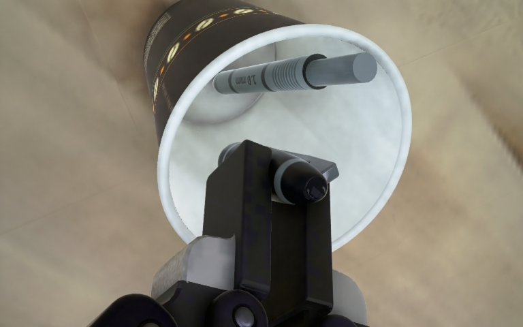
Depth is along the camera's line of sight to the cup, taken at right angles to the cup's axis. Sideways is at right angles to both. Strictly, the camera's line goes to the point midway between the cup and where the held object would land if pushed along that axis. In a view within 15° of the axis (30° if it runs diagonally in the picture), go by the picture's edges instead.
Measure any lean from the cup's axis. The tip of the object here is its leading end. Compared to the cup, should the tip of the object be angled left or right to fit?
Right.
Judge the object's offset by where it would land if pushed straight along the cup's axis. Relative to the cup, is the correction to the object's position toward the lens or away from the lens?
Away from the lens
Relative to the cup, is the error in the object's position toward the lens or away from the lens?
Toward the lens
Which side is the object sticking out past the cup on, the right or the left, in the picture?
left
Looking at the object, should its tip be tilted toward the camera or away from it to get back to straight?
toward
